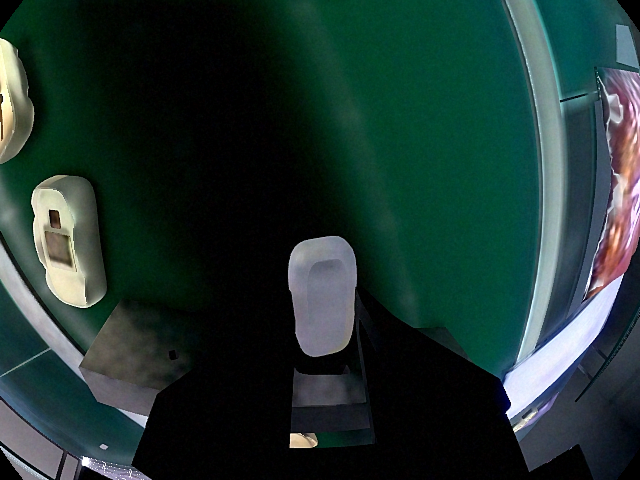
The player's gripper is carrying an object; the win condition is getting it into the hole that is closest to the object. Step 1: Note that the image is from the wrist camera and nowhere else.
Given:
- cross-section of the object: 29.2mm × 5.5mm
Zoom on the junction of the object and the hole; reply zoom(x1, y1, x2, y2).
zoom(250, 220, 440, 410)
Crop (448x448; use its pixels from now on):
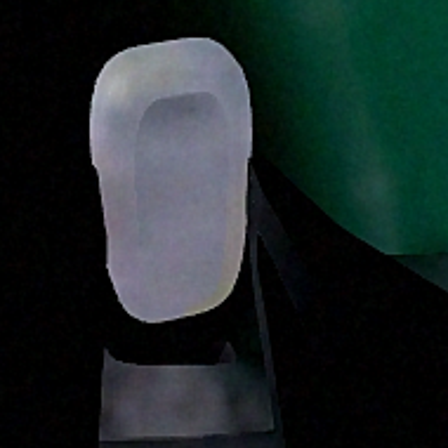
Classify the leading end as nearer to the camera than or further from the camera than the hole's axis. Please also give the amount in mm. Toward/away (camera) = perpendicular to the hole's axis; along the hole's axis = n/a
further, 5.6 mm
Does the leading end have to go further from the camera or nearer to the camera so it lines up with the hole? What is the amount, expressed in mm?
nearer, 5.6 mm
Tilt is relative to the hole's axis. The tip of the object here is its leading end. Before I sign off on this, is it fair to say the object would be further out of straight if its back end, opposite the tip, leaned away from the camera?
No
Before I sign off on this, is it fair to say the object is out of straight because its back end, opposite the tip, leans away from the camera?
No
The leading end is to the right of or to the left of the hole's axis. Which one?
left
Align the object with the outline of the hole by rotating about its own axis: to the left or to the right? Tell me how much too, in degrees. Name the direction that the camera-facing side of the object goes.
left, 5°
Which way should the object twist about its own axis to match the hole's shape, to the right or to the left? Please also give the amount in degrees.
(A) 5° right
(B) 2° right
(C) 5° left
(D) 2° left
C
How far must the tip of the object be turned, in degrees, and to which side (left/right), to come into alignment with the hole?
12 degrees, left
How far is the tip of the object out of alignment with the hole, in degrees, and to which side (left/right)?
12 degrees, right
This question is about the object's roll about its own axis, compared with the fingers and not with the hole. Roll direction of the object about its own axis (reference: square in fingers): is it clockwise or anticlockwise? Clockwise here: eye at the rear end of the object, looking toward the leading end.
anticlockwise
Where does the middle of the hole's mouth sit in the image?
[173, 352]
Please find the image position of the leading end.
[178, 312]
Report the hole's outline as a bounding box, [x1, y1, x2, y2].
[104, 339, 236, 365]
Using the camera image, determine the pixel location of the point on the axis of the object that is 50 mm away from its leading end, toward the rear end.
[174, 143]
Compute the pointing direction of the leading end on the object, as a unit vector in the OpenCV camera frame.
[0.03, 0.87, 0.49]
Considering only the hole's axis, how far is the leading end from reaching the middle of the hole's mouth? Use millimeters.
7.6 mm
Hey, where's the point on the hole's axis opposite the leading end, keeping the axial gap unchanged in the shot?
[181, 331]
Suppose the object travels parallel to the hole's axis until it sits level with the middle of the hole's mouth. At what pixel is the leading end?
[170, 333]
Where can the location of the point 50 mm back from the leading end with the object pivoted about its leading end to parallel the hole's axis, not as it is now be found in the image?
[241, 128]
